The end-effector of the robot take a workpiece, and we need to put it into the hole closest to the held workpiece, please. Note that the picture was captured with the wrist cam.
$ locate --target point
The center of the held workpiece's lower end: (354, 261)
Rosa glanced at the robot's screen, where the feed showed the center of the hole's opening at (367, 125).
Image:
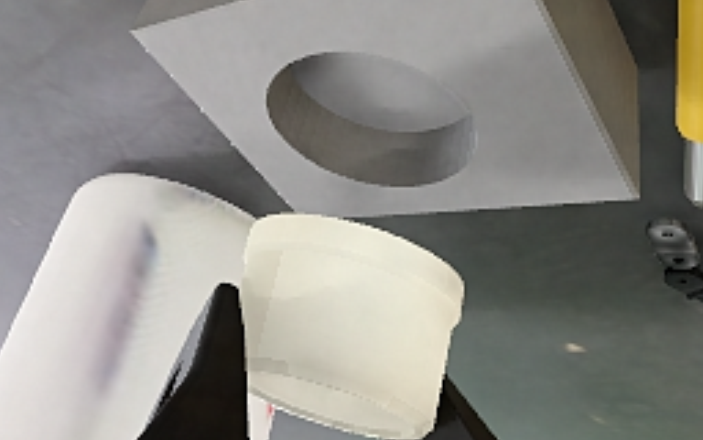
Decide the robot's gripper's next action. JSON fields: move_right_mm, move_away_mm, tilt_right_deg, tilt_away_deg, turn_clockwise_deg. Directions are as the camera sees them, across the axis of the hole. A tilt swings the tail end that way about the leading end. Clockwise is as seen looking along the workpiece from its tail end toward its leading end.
{"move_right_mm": -3.5, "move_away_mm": -2.2, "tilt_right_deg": -1, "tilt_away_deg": -7, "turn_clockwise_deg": 0}
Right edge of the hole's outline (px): (477, 152)
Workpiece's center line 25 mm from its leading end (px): (324, 401)
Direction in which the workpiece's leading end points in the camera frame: [0.28, -0.81, 0.52]
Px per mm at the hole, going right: 5.0
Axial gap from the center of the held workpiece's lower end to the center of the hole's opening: 29.1 mm
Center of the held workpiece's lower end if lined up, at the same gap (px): (336, 250)
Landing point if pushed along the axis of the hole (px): (383, 135)
